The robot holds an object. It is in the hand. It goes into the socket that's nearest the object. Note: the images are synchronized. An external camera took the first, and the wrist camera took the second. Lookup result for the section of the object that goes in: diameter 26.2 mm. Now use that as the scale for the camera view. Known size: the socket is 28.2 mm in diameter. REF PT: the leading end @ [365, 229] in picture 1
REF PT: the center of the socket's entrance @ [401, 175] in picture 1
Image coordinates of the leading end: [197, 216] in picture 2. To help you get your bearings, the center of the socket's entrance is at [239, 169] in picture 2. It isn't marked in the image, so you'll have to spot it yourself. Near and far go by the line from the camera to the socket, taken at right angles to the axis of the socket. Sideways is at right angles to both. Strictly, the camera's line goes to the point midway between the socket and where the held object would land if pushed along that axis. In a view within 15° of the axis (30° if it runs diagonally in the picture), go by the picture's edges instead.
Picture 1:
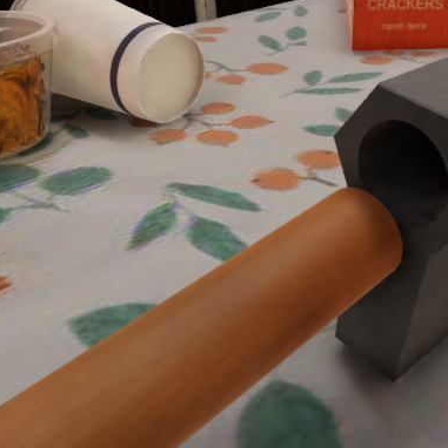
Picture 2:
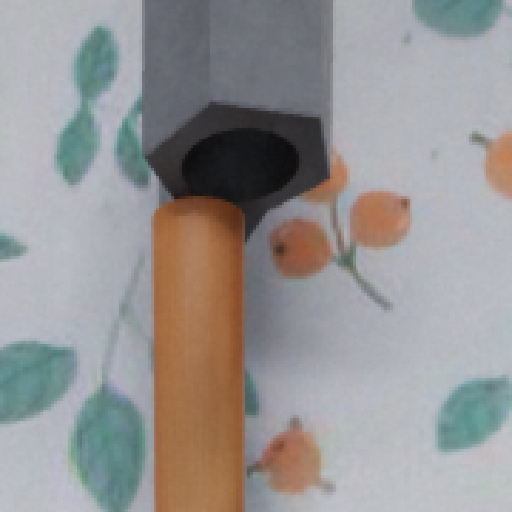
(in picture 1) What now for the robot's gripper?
Tilt the object's tail end 4.3° up in the image and 2.9° towards the camera, pivoting on its leading end. Shift the object 7.6 mm up in the image and 19.5 mm towards the camera. Then guide it straight in.
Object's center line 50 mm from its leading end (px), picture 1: [218, 337]
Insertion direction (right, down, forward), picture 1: [0.70, -0.32, 0.64]
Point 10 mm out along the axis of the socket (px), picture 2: [239, 211]
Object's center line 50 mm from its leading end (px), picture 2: [198, 403]
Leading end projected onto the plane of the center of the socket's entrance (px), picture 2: [197, 210]
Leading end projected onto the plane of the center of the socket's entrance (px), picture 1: [369, 227]
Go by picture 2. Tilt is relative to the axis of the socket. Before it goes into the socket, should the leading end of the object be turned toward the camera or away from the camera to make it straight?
away
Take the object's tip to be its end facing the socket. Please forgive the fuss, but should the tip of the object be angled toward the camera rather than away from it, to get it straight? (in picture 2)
No
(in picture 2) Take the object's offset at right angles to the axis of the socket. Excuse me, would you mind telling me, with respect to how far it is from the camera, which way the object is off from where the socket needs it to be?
Too far from the camera
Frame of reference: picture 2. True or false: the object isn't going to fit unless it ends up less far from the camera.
True
